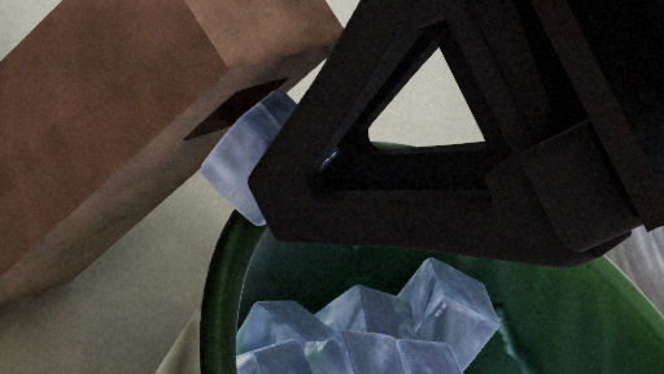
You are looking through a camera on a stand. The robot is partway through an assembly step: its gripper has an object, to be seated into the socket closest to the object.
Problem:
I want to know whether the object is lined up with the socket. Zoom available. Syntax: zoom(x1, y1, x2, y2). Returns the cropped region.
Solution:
zoom(90, 30, 340, 280)
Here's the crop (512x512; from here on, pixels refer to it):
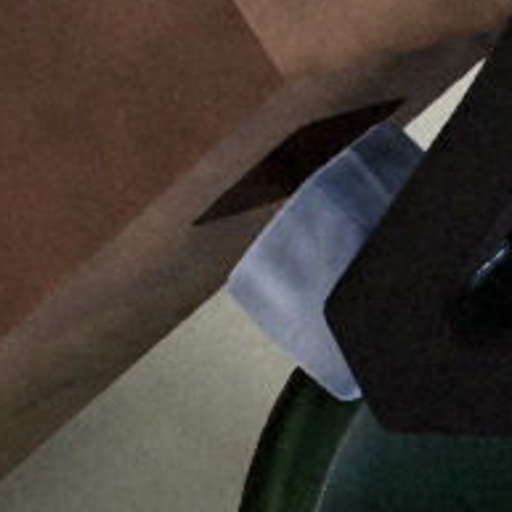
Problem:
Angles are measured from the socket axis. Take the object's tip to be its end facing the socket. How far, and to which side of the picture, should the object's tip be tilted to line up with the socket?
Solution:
12° to the right
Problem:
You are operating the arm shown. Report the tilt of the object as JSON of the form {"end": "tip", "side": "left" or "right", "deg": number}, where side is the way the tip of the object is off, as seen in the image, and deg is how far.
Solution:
{"end": "tip", "side": "left", "deg": 12}
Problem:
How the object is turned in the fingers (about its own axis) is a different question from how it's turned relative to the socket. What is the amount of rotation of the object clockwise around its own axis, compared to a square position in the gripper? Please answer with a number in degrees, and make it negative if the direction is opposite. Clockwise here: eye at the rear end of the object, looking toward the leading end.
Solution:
-3
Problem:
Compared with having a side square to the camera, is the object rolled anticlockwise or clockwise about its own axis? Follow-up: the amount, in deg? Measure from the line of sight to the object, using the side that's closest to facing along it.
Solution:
35° anticlockwise
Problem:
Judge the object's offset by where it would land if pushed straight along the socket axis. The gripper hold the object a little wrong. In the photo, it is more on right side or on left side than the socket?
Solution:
Left side
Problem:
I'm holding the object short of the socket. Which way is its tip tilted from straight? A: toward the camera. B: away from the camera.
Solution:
A
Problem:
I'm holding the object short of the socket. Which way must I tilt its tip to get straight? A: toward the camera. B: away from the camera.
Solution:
B
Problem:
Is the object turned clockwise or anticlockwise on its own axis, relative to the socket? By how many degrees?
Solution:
1° anticlockwise
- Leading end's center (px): (300, 197)
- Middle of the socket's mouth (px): (299, 161)
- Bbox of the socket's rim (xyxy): [182, 93, 415, 230]
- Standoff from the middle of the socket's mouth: 3.6 mm
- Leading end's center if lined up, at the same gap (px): (318, 191)
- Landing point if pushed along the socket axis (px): (280, 166)
